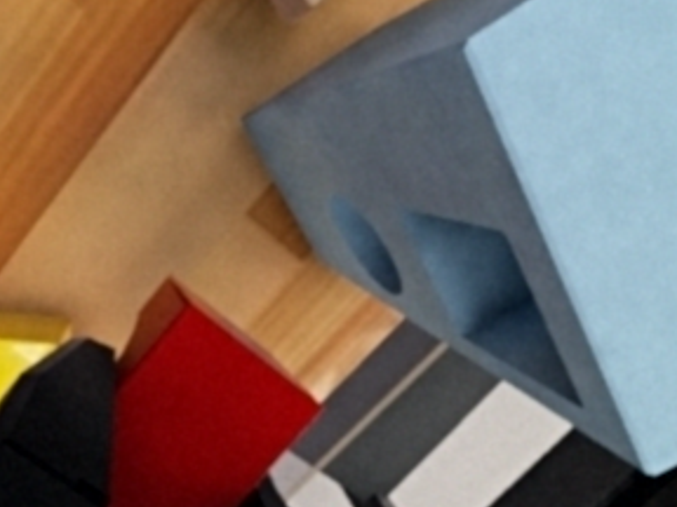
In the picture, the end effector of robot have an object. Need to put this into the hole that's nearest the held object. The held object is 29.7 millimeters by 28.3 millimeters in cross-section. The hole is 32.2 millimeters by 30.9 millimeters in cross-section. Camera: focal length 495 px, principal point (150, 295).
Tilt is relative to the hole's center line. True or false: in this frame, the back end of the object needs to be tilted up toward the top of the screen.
True
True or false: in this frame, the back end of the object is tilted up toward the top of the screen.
False
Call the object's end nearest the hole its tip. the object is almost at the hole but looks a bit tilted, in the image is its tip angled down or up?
its tip is angled up.
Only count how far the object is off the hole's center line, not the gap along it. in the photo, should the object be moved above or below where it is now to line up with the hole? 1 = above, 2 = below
2
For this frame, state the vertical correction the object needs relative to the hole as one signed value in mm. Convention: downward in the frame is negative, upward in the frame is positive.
-15.2 mm
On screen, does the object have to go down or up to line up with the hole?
Down
